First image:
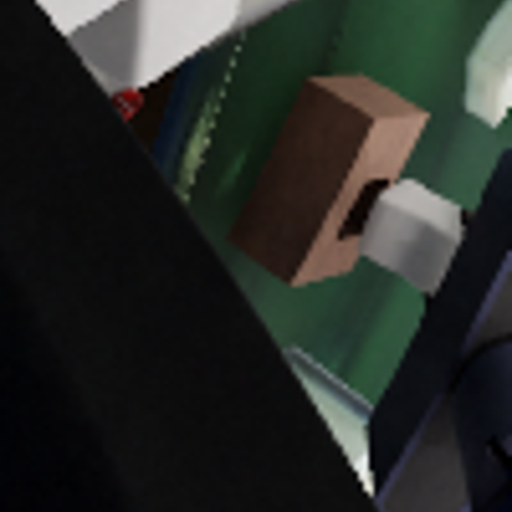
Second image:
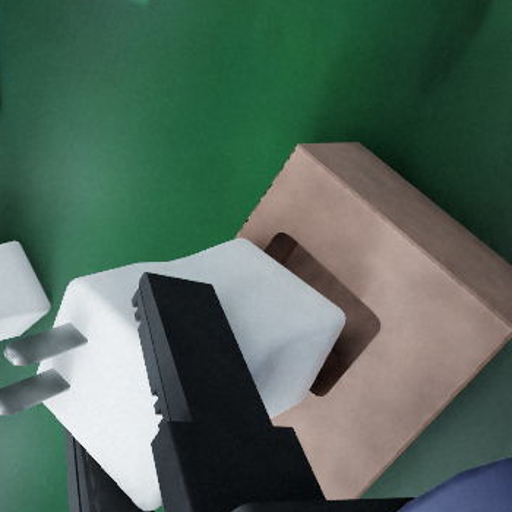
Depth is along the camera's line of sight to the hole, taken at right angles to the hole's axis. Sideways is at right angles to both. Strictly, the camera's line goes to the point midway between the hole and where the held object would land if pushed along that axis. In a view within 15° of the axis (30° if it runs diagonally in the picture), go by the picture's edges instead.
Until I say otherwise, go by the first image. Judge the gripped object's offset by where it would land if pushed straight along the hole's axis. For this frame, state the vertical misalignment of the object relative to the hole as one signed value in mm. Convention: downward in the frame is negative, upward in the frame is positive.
+3.0 mm
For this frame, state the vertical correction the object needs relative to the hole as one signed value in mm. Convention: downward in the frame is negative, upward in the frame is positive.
-3.0 mm
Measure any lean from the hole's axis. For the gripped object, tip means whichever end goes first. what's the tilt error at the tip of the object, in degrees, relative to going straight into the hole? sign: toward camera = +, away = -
+2°
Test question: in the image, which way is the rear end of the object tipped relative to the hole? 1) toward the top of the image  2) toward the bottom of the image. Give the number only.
1
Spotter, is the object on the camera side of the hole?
No
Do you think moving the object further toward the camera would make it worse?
No
